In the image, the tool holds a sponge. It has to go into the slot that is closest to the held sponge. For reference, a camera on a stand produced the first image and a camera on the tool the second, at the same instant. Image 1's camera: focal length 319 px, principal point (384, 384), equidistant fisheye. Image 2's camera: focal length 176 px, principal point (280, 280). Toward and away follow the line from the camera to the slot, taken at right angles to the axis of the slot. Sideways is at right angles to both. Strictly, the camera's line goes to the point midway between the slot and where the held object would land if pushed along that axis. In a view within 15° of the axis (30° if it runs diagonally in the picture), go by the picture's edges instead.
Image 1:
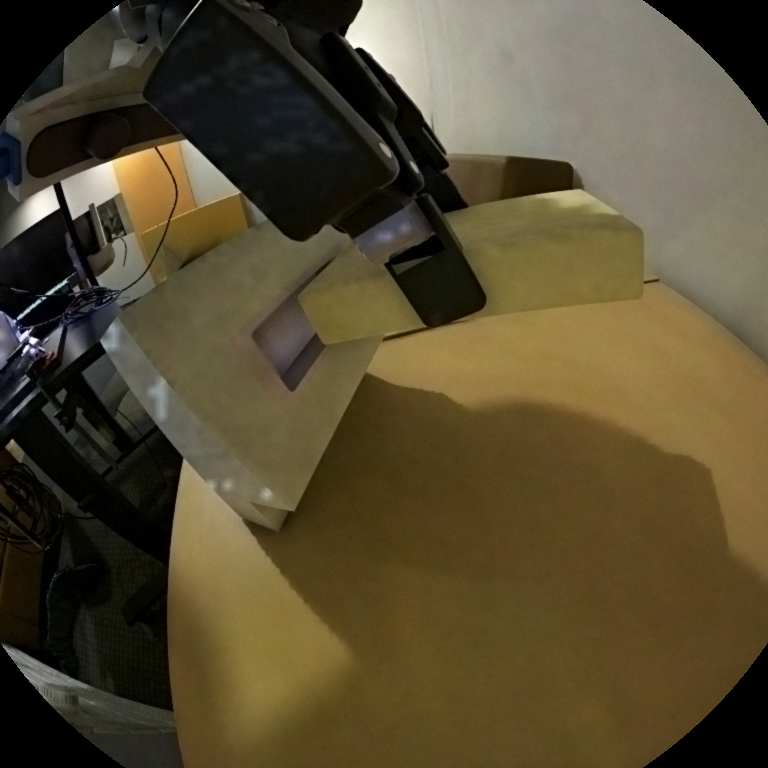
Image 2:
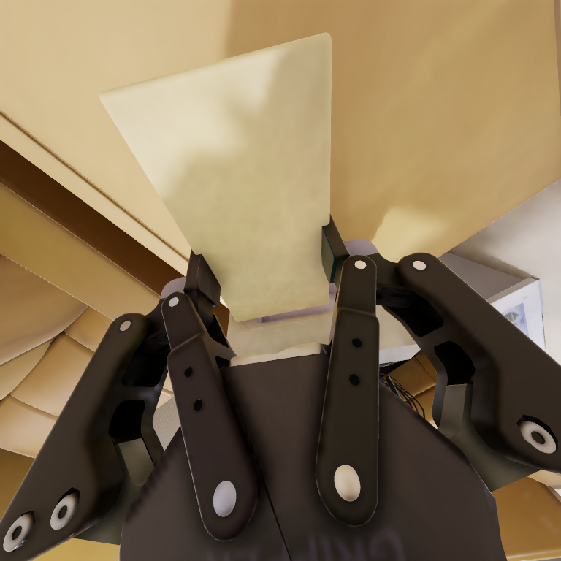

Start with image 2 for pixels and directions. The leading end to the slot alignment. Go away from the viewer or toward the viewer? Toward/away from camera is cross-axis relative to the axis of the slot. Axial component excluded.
Away
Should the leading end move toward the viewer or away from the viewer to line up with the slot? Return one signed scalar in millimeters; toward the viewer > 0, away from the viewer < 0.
-4
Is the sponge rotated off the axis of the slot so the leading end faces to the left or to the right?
Right
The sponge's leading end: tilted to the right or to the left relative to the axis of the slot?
Right
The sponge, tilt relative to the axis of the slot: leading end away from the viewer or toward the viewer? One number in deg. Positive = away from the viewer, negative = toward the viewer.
-3
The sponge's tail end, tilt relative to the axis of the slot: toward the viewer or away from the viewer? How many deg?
Away, 3°
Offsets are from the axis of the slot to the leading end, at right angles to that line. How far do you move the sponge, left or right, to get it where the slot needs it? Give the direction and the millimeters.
16 mm right
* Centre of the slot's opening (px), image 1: (315, 313)
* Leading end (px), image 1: (341, 283)
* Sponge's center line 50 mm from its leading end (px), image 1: (449, 255)
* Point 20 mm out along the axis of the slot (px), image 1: (352, 301)
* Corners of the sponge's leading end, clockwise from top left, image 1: (294, 297), (356, 237), (372, 274), (322, 347)
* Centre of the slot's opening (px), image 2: (300, 301)
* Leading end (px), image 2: (280, 302)
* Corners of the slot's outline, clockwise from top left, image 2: (256, 295), (339, 280), (352, 308), (256, 323)
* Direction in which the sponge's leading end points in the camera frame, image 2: [0.18, 0.72, 0.67]
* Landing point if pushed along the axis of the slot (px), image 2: (282, 308)
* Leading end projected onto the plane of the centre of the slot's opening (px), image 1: (326, 288)
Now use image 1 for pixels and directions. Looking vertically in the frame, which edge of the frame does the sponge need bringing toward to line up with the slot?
The bottom edge
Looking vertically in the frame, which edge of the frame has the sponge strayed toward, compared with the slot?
The top edge
